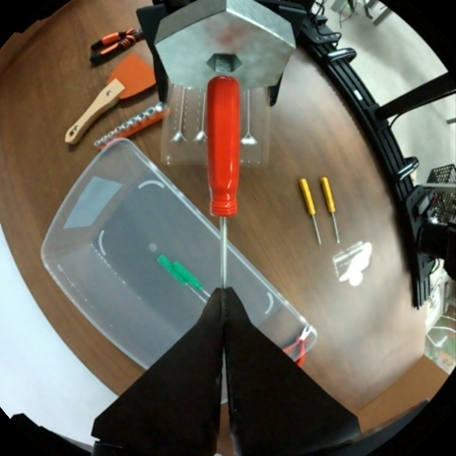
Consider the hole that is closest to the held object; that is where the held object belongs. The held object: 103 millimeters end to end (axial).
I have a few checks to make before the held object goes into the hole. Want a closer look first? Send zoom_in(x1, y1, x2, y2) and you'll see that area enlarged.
zoom_in(110, 0, 310, 200)
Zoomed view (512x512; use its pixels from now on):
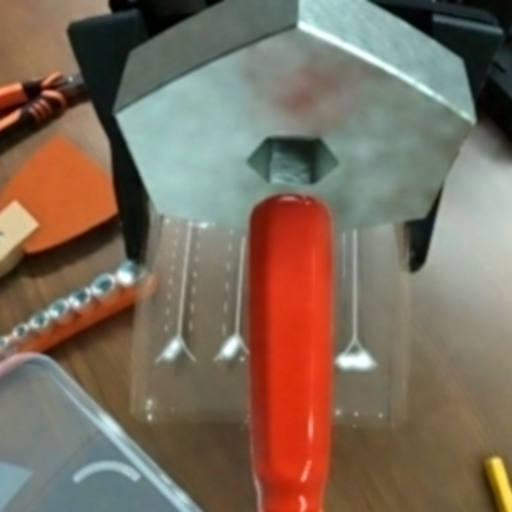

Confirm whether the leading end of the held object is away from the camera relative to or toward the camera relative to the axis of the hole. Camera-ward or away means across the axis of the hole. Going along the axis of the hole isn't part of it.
toward

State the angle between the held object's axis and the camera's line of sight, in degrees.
67°

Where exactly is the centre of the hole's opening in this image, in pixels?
[292, 161]

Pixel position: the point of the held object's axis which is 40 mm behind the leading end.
[290, 464]

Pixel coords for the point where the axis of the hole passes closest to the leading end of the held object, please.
[291, 210]

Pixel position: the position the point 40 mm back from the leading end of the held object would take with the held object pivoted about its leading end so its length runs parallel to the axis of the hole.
[285, 465]

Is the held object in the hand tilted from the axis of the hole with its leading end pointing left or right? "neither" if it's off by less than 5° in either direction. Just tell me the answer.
neither

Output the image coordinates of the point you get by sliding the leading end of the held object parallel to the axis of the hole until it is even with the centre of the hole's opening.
[292, 150]

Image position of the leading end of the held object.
[290, 200]

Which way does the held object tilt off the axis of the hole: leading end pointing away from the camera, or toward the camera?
toward

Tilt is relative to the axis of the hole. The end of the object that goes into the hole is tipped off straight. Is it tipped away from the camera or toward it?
toward

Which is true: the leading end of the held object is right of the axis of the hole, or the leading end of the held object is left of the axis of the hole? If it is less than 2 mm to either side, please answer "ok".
ok

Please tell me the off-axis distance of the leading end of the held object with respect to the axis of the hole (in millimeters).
2.8 mm
